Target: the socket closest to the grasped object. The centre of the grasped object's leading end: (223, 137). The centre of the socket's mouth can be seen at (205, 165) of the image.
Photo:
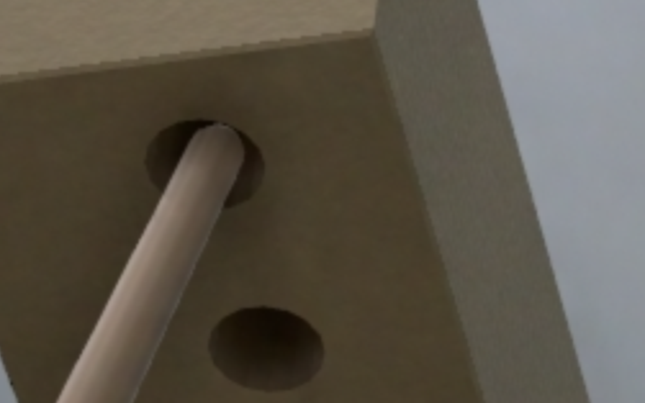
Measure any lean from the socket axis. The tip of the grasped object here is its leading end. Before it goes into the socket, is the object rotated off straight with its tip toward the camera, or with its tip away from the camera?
It's rotated with its tip away from the camera.

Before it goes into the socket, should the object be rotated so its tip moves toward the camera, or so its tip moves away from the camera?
It should be rotated so its tip moves toward the camera.

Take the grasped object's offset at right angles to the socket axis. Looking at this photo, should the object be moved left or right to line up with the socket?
It should be moved left.

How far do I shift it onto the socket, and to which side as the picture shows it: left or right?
1.0 mm to the left

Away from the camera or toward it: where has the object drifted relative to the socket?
Toward it

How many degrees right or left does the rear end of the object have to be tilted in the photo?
10.1° right.

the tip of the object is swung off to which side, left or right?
right
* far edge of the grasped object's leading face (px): (219, 159)
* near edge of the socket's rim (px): (212, 120)
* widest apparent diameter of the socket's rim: 121 px
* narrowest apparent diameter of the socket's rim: 89 px
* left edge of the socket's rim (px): (144, 155)
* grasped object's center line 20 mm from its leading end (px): (142, 305)
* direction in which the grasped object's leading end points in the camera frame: [0.25, -0.53, 0.81]
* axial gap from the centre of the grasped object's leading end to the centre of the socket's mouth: 0.4 mm
